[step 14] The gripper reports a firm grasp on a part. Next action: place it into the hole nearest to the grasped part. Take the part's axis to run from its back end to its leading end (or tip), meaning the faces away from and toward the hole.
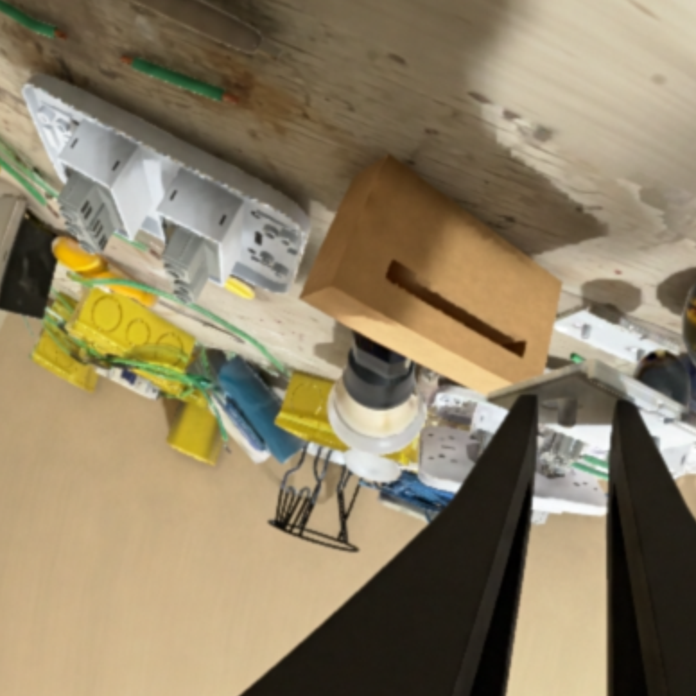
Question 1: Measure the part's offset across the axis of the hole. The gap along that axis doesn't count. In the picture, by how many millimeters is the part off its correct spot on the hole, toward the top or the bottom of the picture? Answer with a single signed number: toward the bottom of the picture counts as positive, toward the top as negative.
+29 mm

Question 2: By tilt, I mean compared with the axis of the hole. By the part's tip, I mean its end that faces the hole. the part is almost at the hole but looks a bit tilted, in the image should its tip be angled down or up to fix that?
its tip should be angled up.

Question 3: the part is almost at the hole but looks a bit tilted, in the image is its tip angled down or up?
its tip is angled down.

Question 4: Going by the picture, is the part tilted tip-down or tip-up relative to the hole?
tip-down
